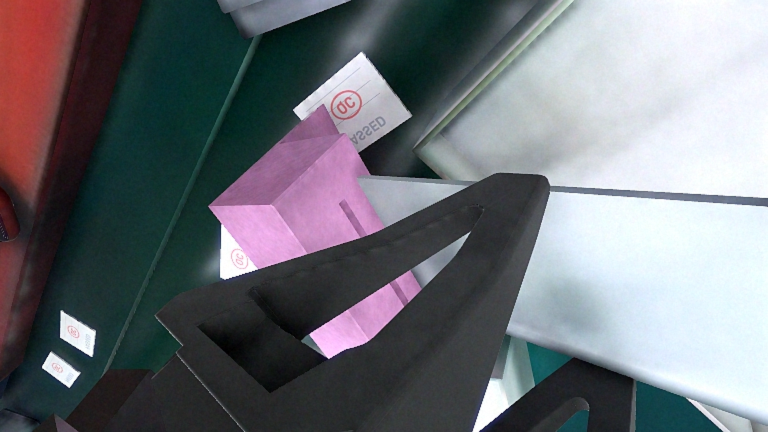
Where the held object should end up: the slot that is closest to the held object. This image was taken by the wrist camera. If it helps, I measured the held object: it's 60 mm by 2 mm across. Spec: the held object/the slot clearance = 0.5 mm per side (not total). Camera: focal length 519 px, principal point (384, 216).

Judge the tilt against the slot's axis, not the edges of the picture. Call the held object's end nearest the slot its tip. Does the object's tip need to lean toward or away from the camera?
It needs to lean toward the camera.
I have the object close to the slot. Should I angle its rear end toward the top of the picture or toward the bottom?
Top
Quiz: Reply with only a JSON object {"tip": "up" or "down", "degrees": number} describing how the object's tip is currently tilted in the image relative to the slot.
{"tip": "up", "degrees": 6}
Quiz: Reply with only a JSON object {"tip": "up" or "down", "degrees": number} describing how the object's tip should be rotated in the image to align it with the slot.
{"tip": "down", "degrees": 6}
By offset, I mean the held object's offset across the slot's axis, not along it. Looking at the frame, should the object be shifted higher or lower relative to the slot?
Lower
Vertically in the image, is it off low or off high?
High
